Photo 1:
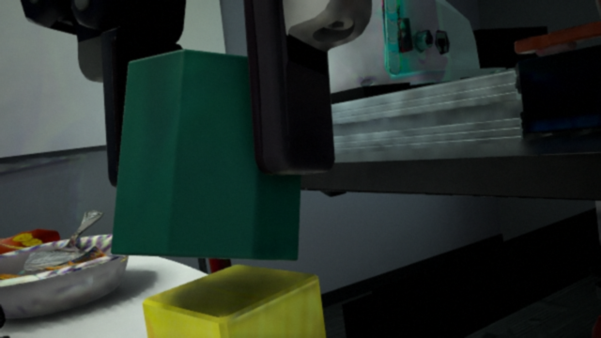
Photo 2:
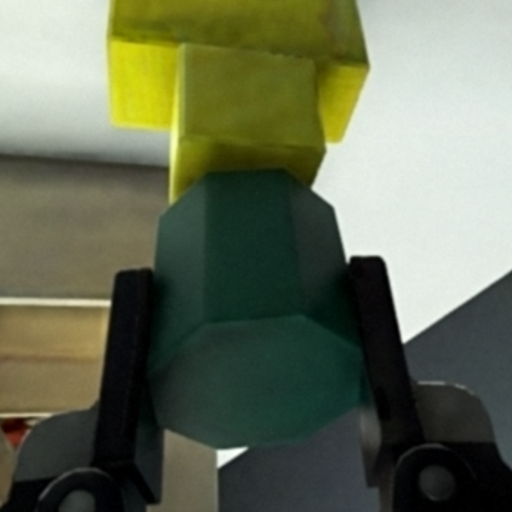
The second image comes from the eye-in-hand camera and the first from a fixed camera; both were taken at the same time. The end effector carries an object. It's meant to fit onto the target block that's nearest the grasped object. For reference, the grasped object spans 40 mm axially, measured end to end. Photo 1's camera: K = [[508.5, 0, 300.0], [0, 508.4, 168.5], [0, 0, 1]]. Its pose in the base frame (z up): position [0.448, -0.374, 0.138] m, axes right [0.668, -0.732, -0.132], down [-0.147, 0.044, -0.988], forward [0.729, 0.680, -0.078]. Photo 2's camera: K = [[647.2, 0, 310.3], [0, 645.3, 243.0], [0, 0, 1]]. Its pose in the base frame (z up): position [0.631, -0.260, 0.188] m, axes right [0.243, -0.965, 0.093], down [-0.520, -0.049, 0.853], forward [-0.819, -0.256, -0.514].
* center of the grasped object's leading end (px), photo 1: (206, 257)
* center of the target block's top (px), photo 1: (230, 286)
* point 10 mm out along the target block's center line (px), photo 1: (224, 244)
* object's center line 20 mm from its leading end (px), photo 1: (212, 167)
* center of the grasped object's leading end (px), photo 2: (248, 238)
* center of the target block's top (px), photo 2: (244, 188)
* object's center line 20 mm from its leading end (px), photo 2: (252, 304)
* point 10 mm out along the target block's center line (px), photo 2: (246, 226)
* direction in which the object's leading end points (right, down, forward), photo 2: [-0.11, -0.66, 0.75]
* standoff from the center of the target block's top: 8.8 mm
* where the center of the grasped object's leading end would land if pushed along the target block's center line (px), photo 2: (246, 205)
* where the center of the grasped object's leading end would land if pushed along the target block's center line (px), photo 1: (212, 296)

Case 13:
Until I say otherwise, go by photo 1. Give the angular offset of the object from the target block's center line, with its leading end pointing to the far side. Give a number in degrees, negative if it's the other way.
-13

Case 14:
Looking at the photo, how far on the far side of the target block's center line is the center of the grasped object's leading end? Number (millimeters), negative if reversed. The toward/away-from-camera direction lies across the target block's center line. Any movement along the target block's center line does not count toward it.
-5.1

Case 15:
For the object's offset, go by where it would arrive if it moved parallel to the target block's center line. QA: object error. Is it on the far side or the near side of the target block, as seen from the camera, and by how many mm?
Near side, 5.1 mm

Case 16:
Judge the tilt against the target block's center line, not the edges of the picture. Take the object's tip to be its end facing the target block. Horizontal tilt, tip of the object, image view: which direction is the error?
Left

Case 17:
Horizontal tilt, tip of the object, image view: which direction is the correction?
Right

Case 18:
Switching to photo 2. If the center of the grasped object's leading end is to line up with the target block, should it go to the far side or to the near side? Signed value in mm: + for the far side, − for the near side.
-6.7

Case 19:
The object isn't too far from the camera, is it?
Yes, it is.
